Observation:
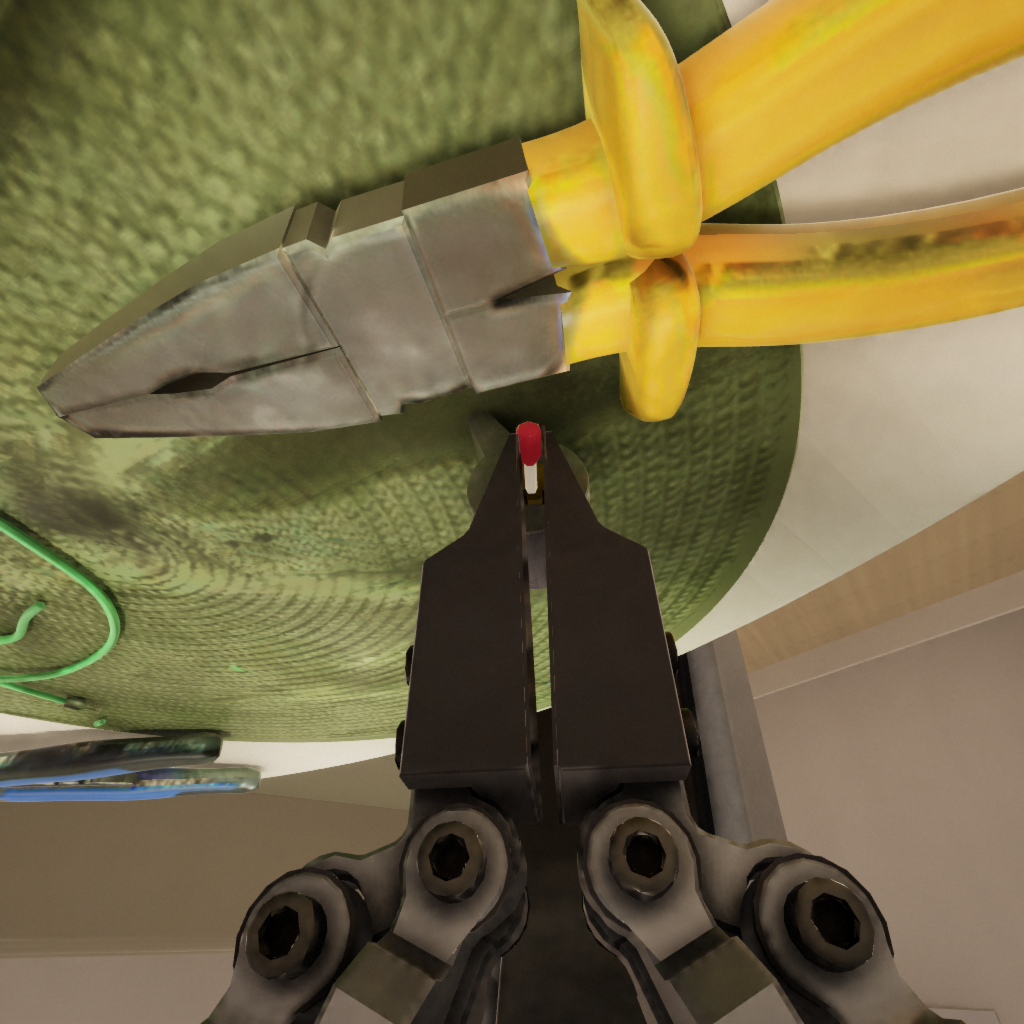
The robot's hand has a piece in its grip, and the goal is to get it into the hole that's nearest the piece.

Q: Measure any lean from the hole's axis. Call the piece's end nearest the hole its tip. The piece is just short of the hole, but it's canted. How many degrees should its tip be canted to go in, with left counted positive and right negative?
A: -4°

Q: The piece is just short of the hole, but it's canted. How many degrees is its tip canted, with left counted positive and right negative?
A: +4°

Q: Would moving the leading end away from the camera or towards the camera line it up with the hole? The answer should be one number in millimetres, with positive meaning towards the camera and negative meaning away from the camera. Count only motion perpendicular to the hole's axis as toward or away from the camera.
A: -3.5

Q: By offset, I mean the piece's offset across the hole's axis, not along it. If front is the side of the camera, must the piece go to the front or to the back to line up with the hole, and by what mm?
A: To the back, 3.5 mm.

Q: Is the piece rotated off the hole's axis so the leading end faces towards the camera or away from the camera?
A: towards

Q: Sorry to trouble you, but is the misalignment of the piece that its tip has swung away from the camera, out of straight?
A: No

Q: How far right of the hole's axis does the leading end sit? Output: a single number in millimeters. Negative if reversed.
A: +0.5
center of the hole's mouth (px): (526, 482)
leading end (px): (531, 490)
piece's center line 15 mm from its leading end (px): (528, 431)
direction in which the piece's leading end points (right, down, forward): [0.06, 0.65, 0.75]
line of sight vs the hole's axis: 41 degrees
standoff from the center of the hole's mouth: 1.4 mm
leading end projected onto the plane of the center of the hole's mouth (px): (532, 495)
